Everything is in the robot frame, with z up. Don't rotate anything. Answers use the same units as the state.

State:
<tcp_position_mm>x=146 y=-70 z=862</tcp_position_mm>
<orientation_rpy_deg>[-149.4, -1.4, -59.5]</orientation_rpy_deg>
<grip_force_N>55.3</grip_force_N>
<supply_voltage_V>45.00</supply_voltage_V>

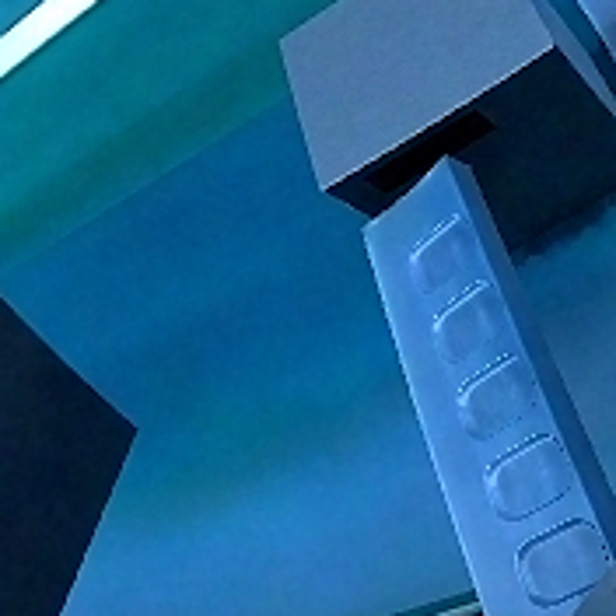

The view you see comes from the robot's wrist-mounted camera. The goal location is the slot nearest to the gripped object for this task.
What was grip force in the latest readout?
55.3 N
